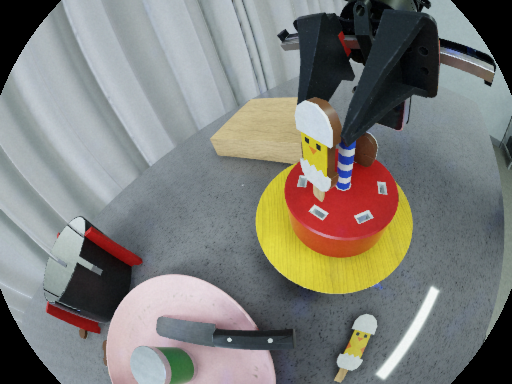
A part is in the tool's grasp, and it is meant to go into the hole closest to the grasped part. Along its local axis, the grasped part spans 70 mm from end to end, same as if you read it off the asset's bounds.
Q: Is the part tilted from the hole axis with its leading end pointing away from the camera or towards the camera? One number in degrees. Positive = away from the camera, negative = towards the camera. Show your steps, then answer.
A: If it were straight, the part would be seen about 38° from end-on
It's seen about 40° from end-on
Its tail end leans 40 - 38 = 2° away from the camera, so its leading end points towards the camera
Answer: -2
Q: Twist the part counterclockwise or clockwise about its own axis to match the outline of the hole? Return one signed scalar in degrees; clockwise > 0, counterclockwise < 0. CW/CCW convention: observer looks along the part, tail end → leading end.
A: -12
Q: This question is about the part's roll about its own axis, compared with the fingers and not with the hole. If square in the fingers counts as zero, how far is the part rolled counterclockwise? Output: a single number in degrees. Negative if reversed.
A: -10
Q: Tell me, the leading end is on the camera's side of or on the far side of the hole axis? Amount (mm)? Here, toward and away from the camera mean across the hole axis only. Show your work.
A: Leading end at (318, 198), hole at (318, 212)
Gap along the axis ≈ 17.6 mm
Pushed straight in, it lands at (318, 212)
Its miss has a component of 0.4 px towards the camera
Scale that way ≈ 1.08 px/mm
Offset = 0.4 / 1.08 = 0.4 mm
Answer: Camera's side, 0.4 mm
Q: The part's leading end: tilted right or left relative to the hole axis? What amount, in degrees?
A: Left, 1°
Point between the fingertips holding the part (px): (320, 131)
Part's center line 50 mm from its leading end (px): (317, 136)
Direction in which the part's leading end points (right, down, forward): [0.24, 0.66, 0.71]
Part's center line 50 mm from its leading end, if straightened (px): (316, 138)
